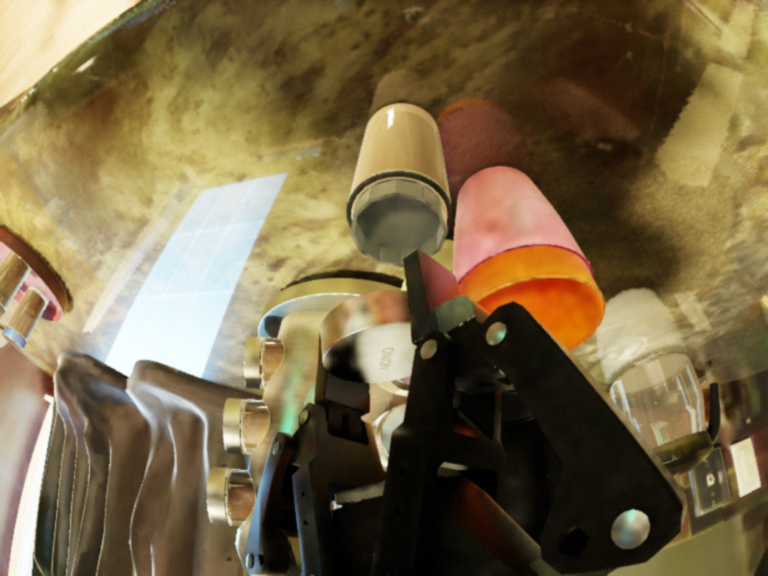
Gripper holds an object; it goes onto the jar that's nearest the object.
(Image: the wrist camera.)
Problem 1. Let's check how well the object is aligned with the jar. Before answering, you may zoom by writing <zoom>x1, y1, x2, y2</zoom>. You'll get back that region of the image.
<zoom>260, 140, 500, 380</zoom>
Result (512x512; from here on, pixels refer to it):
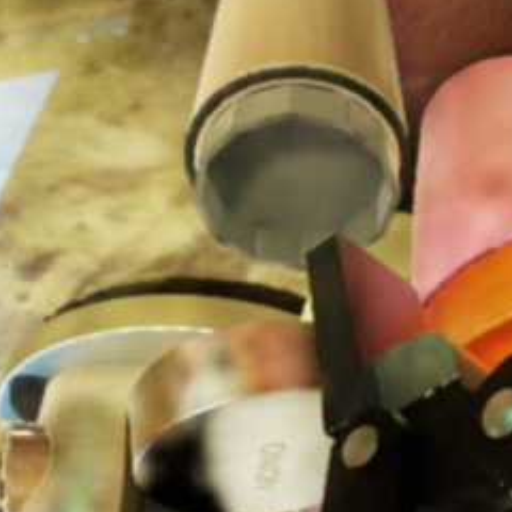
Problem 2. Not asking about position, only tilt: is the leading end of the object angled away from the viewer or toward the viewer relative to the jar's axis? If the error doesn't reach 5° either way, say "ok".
ok
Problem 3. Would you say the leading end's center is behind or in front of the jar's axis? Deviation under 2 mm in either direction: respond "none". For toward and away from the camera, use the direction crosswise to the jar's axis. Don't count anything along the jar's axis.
behind
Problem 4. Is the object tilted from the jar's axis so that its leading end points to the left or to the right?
left
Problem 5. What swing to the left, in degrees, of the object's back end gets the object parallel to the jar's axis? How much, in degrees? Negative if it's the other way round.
+12
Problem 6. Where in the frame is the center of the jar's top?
(295, 198)
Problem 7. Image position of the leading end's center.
(257, 399)
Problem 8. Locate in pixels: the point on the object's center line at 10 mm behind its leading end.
(266, 451)
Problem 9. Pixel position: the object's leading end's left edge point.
(129, 414)
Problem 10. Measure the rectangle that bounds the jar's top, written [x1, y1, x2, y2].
[193, 113, 399, 270]
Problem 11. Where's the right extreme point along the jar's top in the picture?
(398, 205)
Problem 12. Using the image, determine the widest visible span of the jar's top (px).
206 px
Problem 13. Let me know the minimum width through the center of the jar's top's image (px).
155 px
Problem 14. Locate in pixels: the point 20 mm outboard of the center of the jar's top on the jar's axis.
(292, 279)
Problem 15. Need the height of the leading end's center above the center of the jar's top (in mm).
32 mm
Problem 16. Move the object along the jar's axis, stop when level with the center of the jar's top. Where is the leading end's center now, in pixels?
(267, 263)
